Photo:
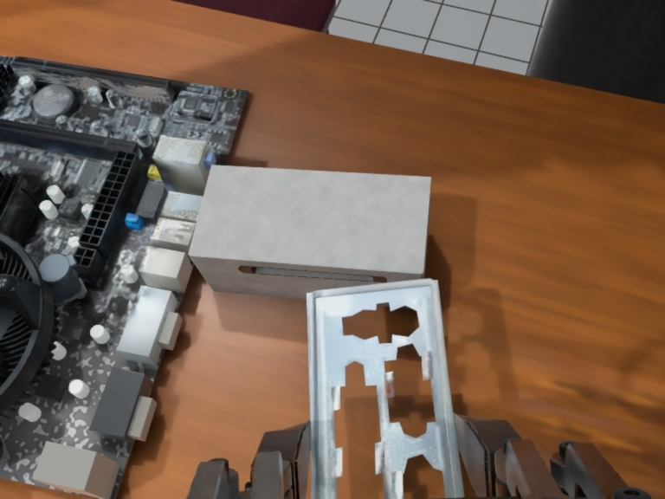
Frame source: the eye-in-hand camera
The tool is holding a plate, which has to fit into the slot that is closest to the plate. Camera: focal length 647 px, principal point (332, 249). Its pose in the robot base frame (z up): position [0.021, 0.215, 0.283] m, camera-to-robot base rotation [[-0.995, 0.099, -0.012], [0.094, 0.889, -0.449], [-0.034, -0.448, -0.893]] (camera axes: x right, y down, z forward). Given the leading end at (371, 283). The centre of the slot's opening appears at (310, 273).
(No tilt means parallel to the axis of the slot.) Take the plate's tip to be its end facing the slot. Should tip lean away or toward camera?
toward

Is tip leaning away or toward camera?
away

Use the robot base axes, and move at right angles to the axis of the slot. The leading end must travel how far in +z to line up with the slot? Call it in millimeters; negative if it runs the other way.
-21.1

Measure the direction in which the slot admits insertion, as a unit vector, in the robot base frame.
[-0.23, -0.97, 0.00]

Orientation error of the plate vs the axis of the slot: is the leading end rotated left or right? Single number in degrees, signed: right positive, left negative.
-10

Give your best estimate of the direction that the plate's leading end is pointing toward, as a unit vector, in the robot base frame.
[-0.05, -1.00, -0.03]

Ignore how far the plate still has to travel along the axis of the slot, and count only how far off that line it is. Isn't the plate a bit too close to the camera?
Yes

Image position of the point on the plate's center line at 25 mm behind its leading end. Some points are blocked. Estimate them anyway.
(376, 345)

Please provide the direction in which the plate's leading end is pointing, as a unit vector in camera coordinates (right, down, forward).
[-0.04, -0.88, 0.48]

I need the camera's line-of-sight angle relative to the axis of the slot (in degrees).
66

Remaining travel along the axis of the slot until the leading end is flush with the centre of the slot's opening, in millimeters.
10.6 mm

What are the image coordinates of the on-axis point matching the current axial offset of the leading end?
(307, 296)

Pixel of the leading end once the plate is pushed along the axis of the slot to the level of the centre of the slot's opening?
(374, 258)
